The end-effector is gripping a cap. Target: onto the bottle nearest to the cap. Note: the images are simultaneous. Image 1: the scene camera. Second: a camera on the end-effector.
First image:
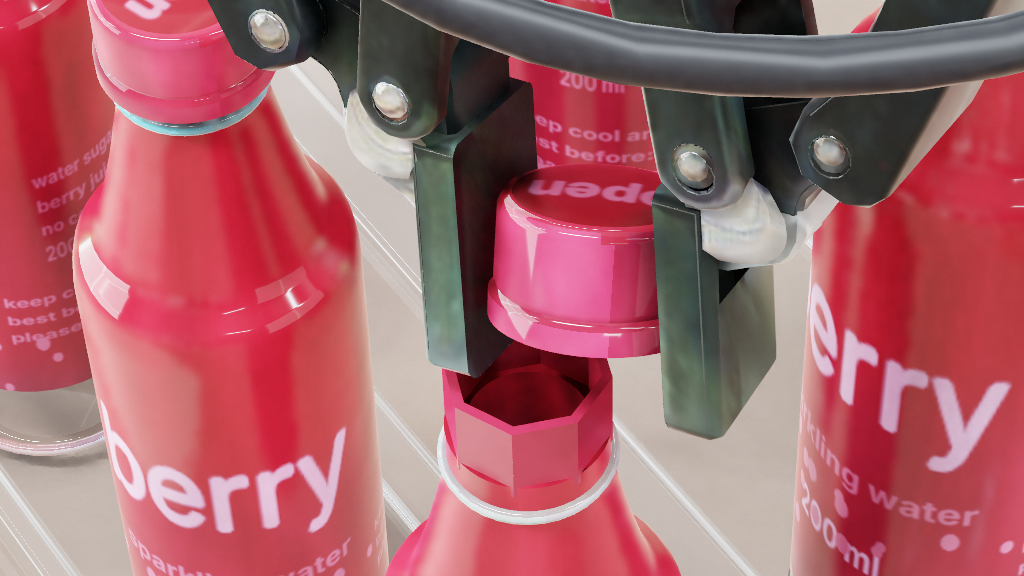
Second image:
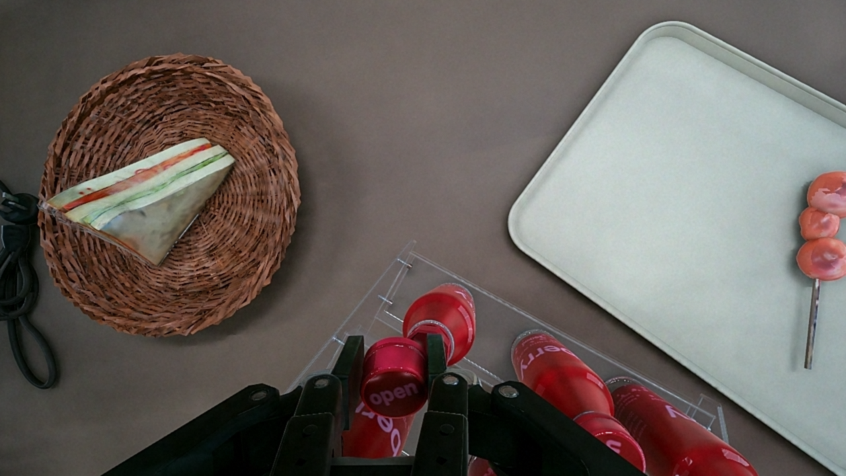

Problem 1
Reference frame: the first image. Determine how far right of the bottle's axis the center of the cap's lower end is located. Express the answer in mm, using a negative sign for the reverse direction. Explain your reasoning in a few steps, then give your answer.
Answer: Leading end at (595, 315), bottle at (526, 367)
Gap along the axis ≈ 15.7 mm
Pushed straight on, it lands at (595, 388)
Its miss has a component of 68.9 px right
Scale that way ≈ 7.21 px/mm
Offset = 68.9 / 7.21 = 9.6 mm
Answer: 9.6
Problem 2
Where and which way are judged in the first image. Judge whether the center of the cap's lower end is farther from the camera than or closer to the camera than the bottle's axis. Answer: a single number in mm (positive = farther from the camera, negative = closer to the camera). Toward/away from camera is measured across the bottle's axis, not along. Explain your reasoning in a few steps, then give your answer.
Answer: The first image: leading end at (595, 315), bottle at (526, 367)
The second image: leading end at (396, 363), bottle at (424, 353)
Let g be the gap along the axis, d the offset away from the first image's camera, and s the offset to the right in the first image
s ≈ 9.6 mm
In the first image it looks 6.6 mm out along the axis: 0.62 g + 0.78 d - 0.01 s = 6.6
In the second image it looks -8.4 mm across the axis (right is positive): 0.85 d - 0.53 s = -8.4
Solving: g = 15.7 mm, d = -3.9 mm
Answer: -3.9
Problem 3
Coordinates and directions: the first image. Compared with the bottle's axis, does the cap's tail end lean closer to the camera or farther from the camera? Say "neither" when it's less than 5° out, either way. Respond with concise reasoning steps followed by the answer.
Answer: Leading end at (595, 315)
10 mm back along its center line: (599, 246)
If it were straight, that would be at (595, 267)
The difference has a component of 27.0 px farther from the camera
At about 5.72 px/mm, that's 27.0 / 5.72 = 4.7 mm
Its tail end leans asin(4.7 / 10) = 28° that way, so its leading end points closer to the camera
Answer: farther
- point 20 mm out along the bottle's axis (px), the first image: (523, 273)
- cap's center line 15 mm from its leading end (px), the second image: (394, 390)
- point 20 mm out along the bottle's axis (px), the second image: (417, 365)
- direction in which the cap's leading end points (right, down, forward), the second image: [-0.02, -0.37, 0.93]
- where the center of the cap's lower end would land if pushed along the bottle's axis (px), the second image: (403, 354)
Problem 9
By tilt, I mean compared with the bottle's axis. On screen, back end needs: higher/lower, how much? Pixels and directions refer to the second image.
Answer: Higher, 27°
